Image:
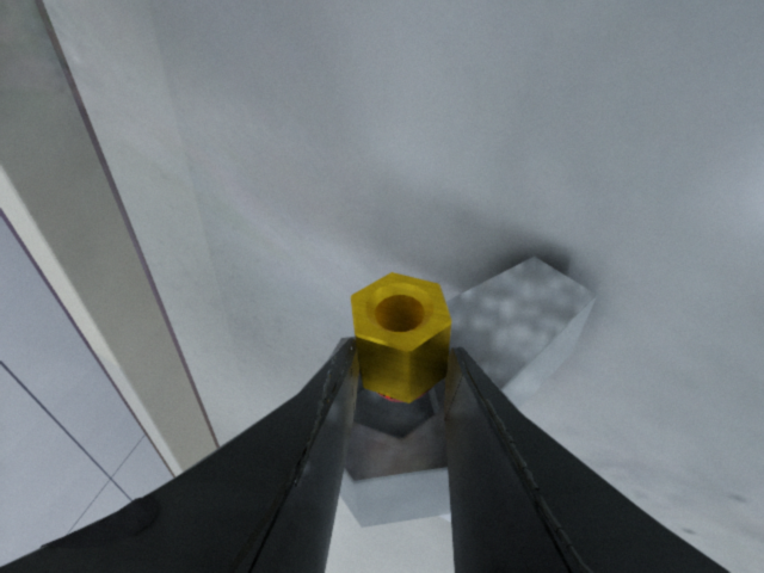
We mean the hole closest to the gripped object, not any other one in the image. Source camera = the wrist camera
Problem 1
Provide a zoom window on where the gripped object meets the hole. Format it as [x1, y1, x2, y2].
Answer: [240, 230, 490, 480]
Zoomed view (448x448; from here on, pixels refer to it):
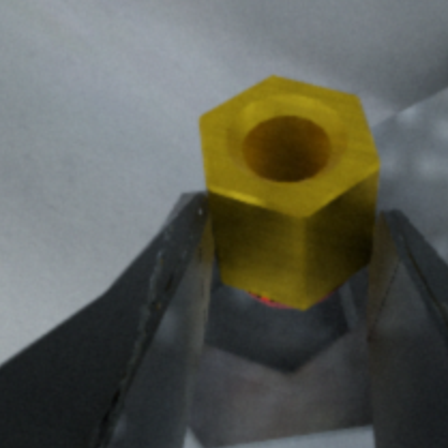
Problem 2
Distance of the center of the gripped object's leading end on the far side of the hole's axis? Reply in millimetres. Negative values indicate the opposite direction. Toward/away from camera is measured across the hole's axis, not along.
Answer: 1.9
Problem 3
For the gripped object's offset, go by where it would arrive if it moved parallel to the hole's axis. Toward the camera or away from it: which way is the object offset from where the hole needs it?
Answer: Away
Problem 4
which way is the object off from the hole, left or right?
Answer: right
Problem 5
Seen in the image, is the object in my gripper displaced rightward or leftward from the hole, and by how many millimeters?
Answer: Rightward, 2.4 mm
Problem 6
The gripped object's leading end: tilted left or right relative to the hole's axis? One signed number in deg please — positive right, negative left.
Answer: 1
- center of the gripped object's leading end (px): (290, 256)
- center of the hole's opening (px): (274, 293)
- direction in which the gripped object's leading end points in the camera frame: [0.05, 0.71, 0.71]
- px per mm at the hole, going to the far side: 5.5
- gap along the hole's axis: 7.3 mm
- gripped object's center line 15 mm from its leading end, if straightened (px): (290, 194)
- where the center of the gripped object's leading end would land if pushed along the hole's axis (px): (290, 283)
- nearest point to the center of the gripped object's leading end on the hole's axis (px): (274, 267)
